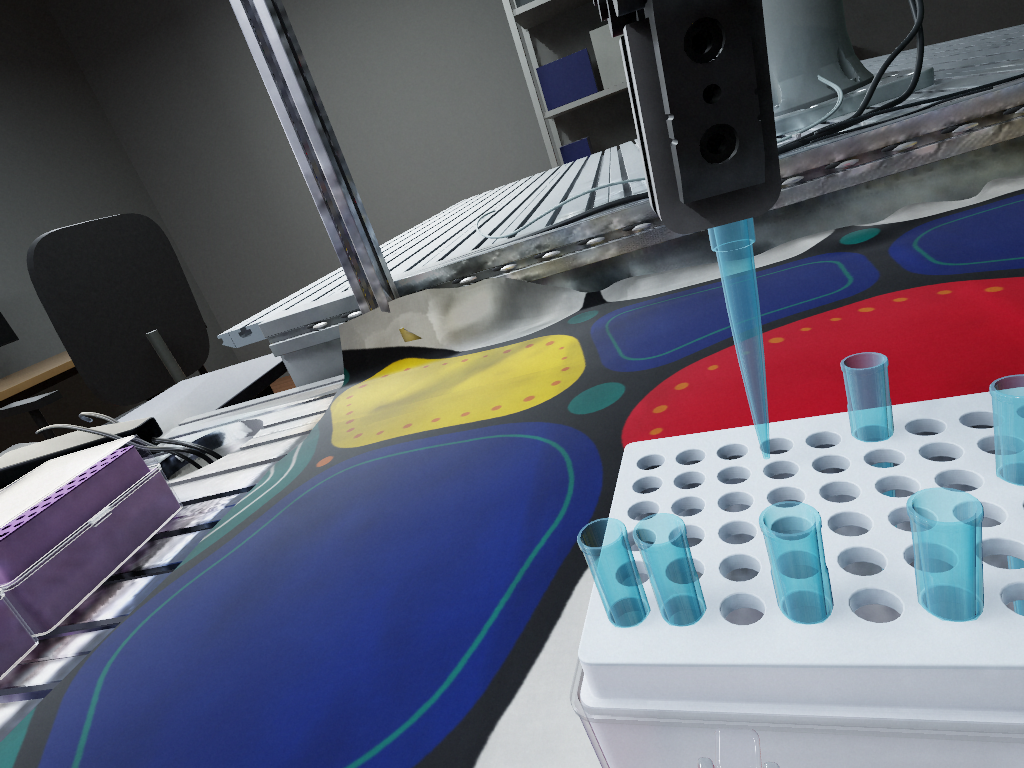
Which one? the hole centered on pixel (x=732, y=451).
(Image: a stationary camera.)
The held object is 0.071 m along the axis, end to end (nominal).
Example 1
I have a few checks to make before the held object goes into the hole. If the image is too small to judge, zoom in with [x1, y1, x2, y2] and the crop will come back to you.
[670, 350, 890, 570]
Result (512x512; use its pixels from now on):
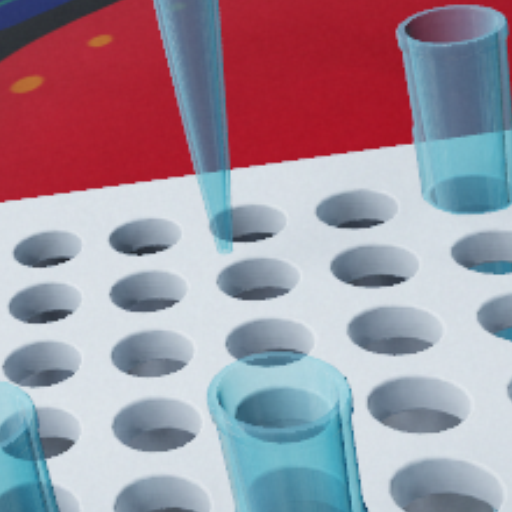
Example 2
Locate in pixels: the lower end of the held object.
x=225, y=251
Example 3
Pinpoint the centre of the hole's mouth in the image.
x=145, y=235
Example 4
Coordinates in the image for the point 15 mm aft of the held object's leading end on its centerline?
x=205, y=122
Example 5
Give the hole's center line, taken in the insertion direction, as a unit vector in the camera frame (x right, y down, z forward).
[0.32, 0.88, 0.34]
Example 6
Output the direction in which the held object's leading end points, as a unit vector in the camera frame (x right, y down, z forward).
[0.28, 0.89, 0.35]
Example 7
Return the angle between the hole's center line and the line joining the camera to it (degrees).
58
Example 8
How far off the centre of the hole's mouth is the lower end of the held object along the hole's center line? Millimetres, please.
1.8 mm
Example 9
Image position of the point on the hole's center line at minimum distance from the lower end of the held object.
x=142, y=221
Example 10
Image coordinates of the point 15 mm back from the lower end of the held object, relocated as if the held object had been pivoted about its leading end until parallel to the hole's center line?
x=198, y=124
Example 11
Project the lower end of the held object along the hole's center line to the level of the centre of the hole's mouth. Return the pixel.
x=228, y=265
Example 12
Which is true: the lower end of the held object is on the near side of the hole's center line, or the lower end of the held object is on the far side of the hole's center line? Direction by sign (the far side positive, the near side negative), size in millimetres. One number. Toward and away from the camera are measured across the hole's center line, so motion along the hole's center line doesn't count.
-8.2
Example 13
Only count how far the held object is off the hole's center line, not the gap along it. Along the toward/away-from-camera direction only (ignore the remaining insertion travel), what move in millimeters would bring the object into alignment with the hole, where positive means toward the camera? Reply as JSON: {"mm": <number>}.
{"mm": -8.2}
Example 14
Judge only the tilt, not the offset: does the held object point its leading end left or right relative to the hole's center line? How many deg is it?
2 deg left
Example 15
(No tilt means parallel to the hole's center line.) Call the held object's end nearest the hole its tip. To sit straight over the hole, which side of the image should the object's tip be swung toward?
Right
